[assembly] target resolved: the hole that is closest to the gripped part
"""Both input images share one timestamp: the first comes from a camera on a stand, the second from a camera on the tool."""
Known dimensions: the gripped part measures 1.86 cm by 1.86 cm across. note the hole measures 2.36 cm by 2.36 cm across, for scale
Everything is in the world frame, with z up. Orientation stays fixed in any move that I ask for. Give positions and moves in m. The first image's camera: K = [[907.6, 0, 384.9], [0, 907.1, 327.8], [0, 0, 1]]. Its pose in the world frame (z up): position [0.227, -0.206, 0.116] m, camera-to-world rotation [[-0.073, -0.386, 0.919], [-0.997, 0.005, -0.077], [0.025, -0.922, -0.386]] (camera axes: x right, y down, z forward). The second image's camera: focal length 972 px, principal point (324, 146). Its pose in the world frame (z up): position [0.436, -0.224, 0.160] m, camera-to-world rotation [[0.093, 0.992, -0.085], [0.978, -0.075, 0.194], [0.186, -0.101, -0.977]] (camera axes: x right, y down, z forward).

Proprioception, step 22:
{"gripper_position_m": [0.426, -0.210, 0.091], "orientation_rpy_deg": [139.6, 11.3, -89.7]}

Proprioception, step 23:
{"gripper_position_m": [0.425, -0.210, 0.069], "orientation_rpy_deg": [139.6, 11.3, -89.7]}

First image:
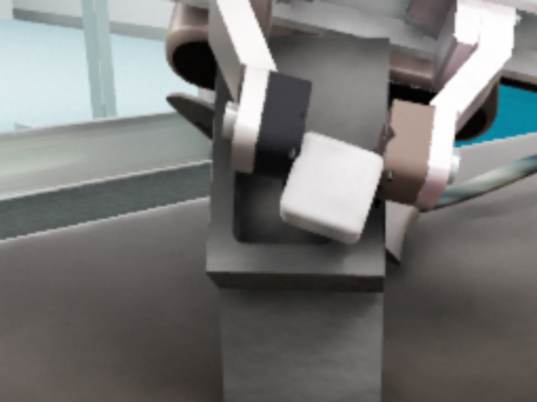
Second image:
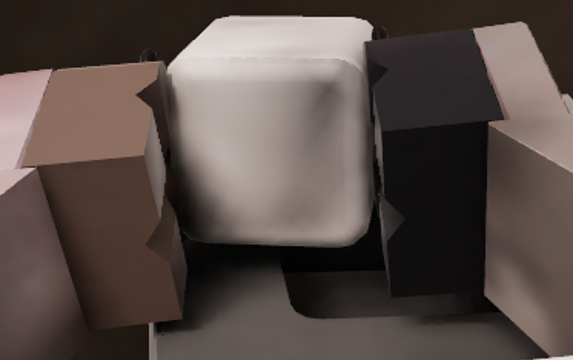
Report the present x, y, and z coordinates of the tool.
[0.425, -0.210, 0.069]

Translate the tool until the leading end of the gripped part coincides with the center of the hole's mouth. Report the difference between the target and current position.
[0.005, 0.011, -0.001]
